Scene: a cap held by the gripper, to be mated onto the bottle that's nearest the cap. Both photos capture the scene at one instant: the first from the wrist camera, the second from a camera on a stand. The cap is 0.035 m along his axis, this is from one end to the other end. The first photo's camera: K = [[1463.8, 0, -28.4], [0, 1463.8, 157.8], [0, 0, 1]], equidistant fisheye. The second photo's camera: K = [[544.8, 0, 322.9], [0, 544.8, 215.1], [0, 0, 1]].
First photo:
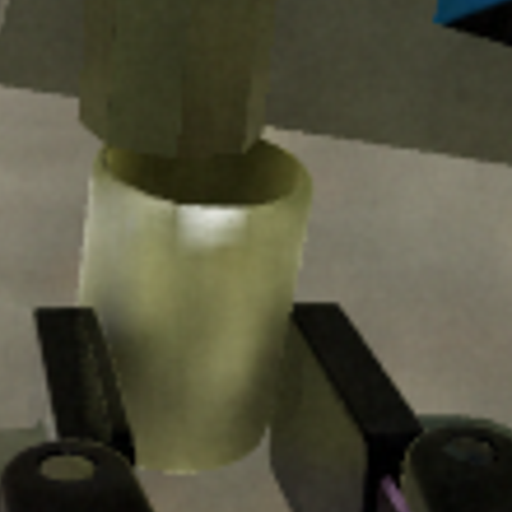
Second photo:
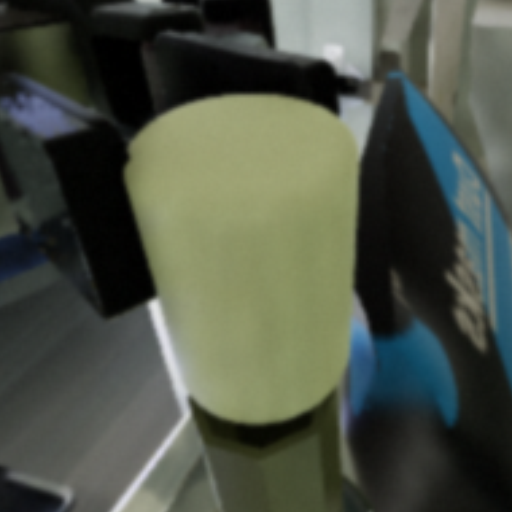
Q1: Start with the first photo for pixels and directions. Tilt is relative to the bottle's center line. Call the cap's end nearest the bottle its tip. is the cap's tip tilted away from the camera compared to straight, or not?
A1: no

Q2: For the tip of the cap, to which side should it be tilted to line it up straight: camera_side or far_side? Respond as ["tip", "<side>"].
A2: ["tip", "far_side"]

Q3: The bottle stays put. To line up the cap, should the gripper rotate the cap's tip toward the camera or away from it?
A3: Rotate the tip 5° away from the camera.

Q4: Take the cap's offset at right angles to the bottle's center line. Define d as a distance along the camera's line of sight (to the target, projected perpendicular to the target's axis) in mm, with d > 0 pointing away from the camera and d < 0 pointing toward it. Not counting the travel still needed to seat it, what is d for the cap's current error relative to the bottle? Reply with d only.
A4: -3

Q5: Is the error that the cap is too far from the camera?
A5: No

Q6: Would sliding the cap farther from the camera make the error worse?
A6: No

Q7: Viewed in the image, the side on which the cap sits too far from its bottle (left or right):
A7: Right
